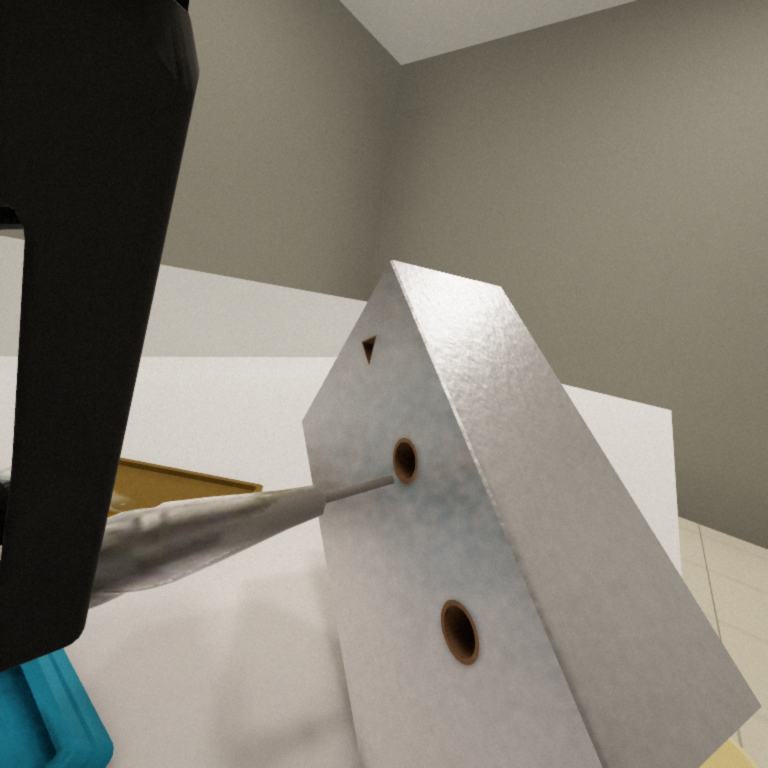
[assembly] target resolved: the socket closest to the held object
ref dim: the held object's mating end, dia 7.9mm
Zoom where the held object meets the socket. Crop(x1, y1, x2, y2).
crop(250, 380, 440, 570)
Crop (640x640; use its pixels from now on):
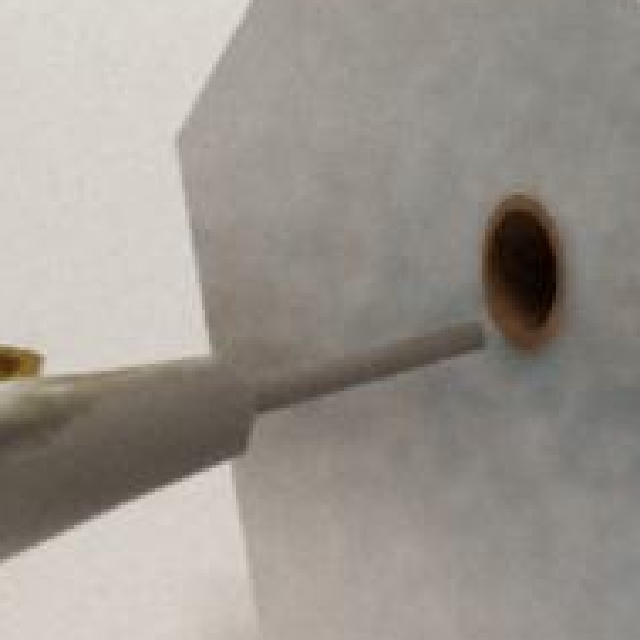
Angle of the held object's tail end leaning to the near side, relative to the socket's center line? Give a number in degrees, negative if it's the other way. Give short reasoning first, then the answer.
If it were straight, the held object would be seen about 59° from end-on
It's seen about 65° from end-on
Its tail end leans 65 - 59 = 6° to the far side, so its leading end points to the near side
So: -6
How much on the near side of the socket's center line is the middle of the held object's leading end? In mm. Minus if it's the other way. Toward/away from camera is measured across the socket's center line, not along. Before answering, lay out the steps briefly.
Leading end at (478, 334), socket at (521, 271)
Gap along the axis ≈ 2.2 mm
Pushed straight in, it lands at (505, 332)
Its miss has a component of 20.0 px to the far side
Scale that way ≈ 7.77 px/mm
Offset = 20.0 / 7.77 = 2.6 mm
So: -2.6
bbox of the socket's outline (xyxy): [488, 209, 556, 335]
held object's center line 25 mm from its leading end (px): (118, 434)
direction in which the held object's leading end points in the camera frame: [0.88, -0.13, 0.45]
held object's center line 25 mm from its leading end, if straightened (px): (121, 365)
